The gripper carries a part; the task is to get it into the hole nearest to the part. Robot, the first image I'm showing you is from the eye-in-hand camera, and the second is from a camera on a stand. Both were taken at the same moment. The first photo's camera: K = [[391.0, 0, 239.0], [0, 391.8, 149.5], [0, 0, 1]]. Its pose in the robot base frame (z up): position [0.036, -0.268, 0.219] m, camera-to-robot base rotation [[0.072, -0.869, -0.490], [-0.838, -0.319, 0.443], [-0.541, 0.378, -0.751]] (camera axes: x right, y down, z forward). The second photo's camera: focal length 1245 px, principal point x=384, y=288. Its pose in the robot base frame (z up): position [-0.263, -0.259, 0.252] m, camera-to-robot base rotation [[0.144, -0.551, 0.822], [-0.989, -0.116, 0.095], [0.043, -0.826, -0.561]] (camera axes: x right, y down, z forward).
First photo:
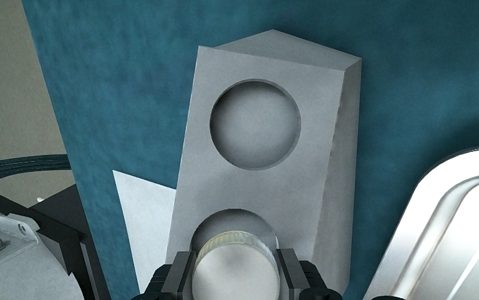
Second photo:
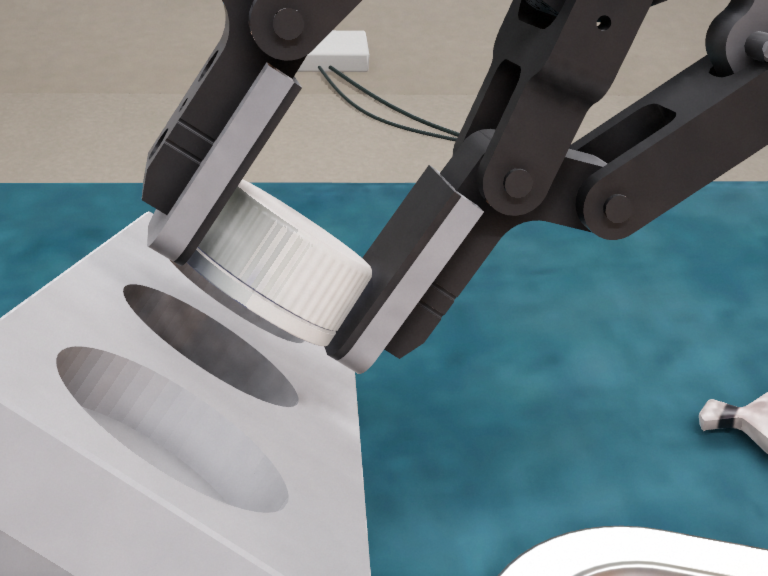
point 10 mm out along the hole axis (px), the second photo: x=242, y=300
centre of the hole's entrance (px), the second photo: x=212, y=344
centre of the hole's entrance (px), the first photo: x=234, y=253
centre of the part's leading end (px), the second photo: x=252, y=296
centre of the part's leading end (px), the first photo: x=235, y=271
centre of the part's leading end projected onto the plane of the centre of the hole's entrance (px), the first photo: x=235, y=260
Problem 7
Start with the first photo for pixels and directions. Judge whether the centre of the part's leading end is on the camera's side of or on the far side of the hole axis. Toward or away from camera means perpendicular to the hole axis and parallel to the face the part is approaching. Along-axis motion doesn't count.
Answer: far side
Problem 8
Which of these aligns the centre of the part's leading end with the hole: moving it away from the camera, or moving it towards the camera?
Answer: towards
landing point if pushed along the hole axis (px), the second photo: x=215, y=350
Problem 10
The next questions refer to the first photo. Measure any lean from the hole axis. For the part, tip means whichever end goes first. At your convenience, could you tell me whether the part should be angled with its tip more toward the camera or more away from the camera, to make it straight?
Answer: Toward
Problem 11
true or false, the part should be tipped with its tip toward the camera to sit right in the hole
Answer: true
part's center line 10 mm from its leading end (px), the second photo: x=283, y=250
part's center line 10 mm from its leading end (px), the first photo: x=235, y=280
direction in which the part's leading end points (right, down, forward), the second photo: [-0.56, 0.83, 0.08]
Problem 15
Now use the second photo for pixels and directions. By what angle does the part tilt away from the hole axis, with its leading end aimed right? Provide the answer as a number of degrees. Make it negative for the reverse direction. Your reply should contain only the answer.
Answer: 1
